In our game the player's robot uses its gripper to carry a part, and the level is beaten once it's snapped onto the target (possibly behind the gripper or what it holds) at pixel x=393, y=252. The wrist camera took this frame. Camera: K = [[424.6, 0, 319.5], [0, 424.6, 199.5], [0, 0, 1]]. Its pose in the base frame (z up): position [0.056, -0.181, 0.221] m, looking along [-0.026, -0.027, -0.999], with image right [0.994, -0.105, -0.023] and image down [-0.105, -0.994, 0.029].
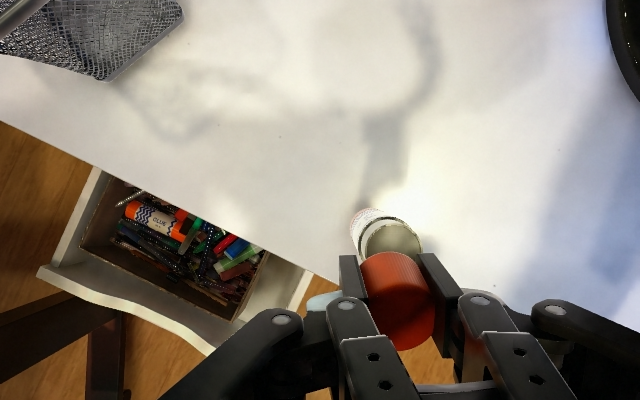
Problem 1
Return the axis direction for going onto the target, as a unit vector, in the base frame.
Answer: [0.00, 0.00, -1.00]
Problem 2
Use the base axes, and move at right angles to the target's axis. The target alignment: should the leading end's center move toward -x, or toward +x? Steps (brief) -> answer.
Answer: Move to the right ≈ 3.6 mm, along [0.99, -0.11, 0.00]
Move toward the bottom of the picture ≈ -10.9 mm, along [-0.11, -0.99, 0.00]
x: 3.6 × 0.99 + -10.9 × -0.11 = 4.8 mm
Answer: +x
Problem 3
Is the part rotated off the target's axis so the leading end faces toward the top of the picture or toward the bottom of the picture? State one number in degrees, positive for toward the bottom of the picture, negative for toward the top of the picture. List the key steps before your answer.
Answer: Leading end at [386, 282]
20 mm back along its center line: [397, 312]
If it were straight, that would be at [394, 296]
The difference has a component of 17.4 px toward the bottom of the picture
At about 2.9 px/mm, that's 17.4 / 2.9 = 6.0 mm
Its tail end leans asin(6.0 / 20) = 17° that way, so its leading end points toward the top of the picture
Answer: -17
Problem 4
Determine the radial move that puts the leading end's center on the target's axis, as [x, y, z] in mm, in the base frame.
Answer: [4.8, 10.4, 0.0]
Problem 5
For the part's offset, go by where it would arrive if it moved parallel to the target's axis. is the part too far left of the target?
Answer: yes
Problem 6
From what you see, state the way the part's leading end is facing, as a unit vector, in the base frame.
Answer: [-0.02, 0.30, -0.95]
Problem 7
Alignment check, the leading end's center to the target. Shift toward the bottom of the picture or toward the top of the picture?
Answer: up
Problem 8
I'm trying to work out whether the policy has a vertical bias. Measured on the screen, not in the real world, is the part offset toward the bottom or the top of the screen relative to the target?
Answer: Bottom
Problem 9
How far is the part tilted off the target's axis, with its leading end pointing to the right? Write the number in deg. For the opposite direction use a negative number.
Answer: -3
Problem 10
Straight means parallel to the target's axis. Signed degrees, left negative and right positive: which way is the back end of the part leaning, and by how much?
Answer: +3°
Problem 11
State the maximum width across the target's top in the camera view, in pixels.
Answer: 59 px
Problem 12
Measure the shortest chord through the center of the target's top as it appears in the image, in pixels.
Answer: 57 px
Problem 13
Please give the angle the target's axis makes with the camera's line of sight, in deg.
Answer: 12°
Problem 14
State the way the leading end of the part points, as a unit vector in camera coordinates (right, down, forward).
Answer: [-0.03, -0.33, 0.94]
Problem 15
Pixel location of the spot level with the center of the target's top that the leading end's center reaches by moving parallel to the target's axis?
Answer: [384, 279]
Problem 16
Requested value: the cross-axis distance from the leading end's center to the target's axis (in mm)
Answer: 11.5 mm
